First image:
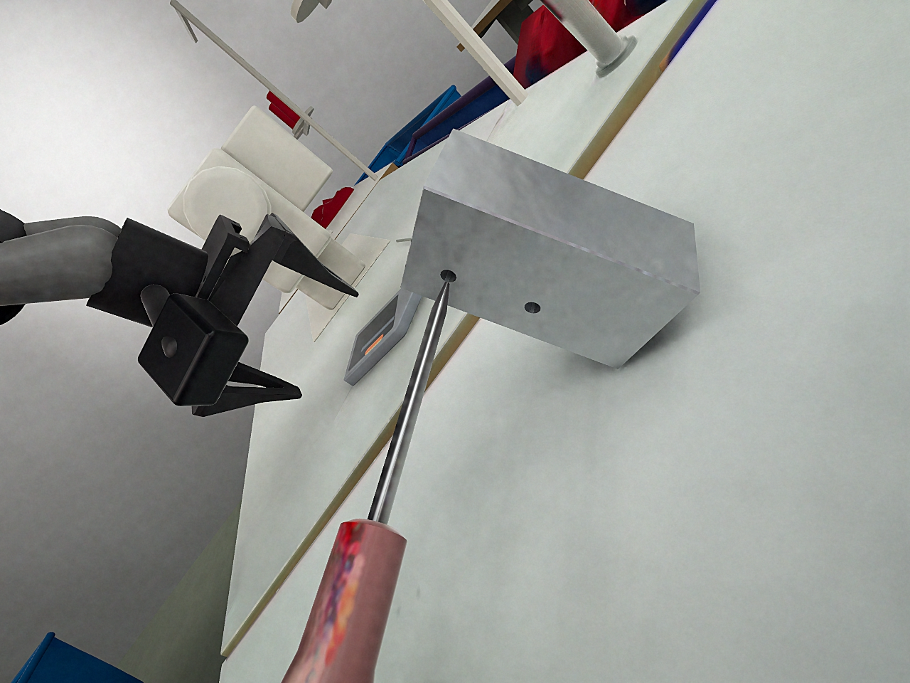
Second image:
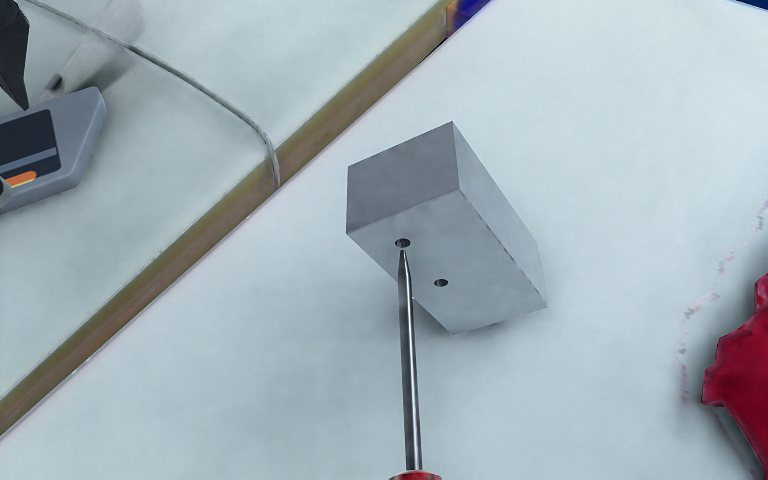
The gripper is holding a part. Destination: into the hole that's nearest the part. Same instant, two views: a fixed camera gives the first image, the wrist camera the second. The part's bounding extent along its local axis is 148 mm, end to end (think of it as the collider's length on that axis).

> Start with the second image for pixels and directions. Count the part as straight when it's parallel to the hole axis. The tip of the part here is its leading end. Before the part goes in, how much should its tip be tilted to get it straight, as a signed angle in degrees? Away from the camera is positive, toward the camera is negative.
+3°

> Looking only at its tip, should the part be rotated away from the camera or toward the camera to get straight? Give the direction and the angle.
Away from the camera, 3°
